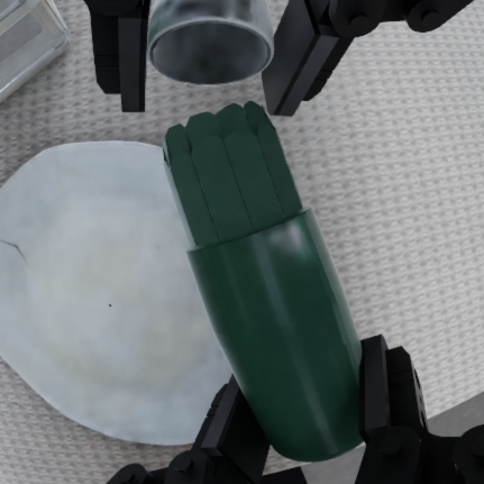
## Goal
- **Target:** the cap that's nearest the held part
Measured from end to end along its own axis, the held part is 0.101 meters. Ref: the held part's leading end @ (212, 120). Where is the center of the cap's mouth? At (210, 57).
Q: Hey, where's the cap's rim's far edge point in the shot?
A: (210, 83)
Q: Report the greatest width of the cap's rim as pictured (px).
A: 113 px
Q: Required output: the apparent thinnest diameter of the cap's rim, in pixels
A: 61 px
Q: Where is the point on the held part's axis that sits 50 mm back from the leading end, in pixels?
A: (270, 290)
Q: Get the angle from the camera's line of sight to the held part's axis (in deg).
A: 77.8°
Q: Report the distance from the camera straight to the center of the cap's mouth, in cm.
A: 11.8 cm
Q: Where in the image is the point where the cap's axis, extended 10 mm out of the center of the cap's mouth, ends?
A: (210, 86)
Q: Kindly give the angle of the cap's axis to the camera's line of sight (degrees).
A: 57.8°
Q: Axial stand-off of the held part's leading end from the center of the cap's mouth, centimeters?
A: 2.1 cm
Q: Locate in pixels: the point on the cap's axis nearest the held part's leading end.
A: (210, 120)
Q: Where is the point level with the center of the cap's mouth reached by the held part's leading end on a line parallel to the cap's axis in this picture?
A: (211, 57)
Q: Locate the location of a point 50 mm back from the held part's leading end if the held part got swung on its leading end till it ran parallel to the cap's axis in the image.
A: (222, 305)
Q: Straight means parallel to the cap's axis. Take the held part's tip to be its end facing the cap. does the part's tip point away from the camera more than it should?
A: no
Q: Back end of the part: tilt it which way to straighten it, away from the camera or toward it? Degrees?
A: Toward the camera, 10.0°
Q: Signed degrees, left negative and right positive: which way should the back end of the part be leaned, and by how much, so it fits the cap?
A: -16.1°
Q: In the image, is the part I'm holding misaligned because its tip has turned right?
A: No
